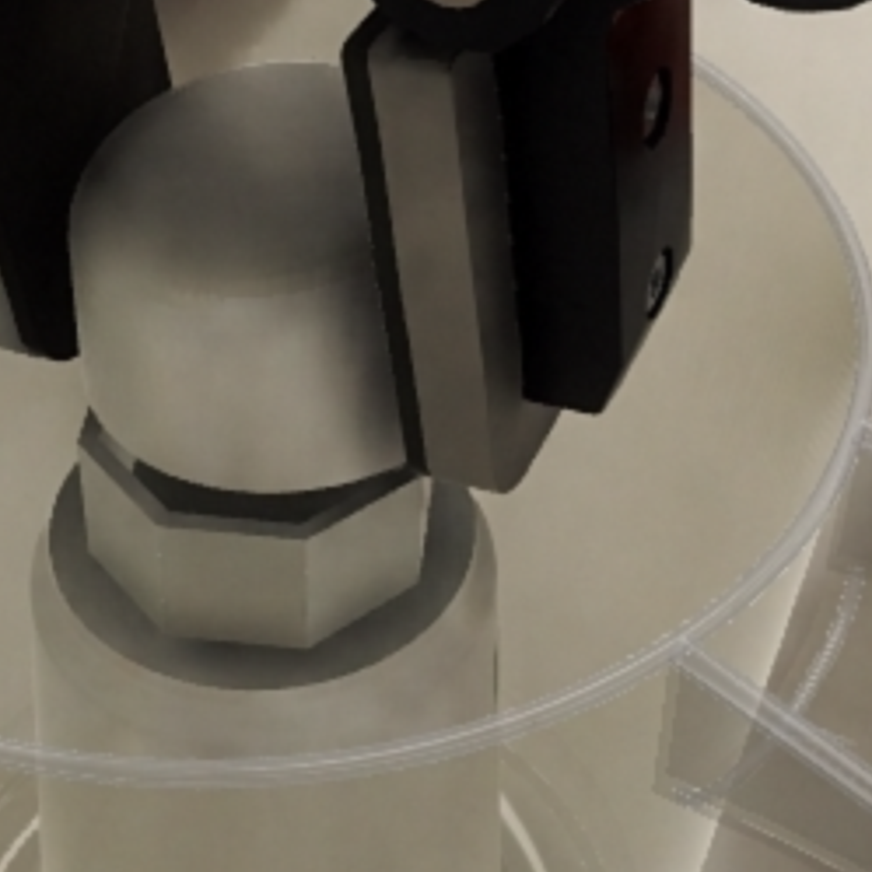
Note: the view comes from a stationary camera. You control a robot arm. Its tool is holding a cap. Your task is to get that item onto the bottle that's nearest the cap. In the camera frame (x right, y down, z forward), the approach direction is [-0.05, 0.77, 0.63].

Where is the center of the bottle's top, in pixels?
[261, 408]

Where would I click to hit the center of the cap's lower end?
[299, 329]

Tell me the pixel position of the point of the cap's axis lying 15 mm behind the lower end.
[271, 170]

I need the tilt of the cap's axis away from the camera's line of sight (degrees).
48°

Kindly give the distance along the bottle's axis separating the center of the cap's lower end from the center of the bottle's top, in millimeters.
2.7 mm

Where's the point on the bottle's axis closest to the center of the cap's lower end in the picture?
[260, 380]

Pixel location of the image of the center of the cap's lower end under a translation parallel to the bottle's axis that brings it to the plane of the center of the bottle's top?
[299, 357]

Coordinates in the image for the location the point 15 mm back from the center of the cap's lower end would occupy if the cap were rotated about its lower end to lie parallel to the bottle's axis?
[297, 166]

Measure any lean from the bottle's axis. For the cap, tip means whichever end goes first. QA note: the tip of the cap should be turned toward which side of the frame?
Left

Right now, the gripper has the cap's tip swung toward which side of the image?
Right

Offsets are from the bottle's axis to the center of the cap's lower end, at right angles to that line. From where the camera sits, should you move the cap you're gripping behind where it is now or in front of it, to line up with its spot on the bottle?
In front

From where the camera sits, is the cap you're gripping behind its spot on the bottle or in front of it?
Behind
